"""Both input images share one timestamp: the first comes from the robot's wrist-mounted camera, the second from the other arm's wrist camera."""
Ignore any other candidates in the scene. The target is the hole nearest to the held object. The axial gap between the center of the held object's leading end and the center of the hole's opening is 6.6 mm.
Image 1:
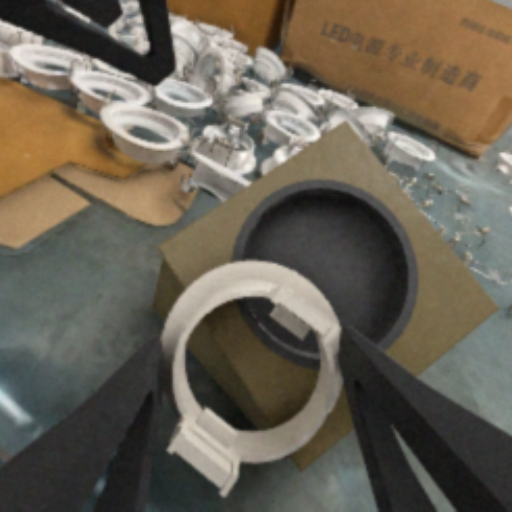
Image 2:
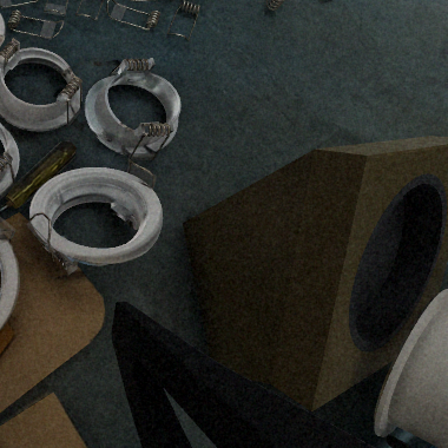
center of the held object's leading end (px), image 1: x=252, y=354
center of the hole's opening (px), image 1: x=324, y=269
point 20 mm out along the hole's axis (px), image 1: x=340, y=267
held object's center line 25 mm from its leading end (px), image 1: x=255, y=383
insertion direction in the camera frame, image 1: [-0.01, 0.20, 0.98]
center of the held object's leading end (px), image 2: x=410, y=361
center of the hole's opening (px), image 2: x=401, y=265
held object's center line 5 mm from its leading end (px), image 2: x=430, y=370
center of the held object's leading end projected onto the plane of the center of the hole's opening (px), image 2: x=387, y=350
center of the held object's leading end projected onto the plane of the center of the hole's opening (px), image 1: x=251, y=350
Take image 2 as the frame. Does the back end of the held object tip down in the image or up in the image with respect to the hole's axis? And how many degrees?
down, 1 deg
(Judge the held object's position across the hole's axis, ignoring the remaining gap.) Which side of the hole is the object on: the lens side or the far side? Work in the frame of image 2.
the far side
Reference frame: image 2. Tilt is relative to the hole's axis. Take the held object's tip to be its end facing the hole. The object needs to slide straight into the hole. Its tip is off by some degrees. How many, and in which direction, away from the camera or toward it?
4 degrees, toward the camera.
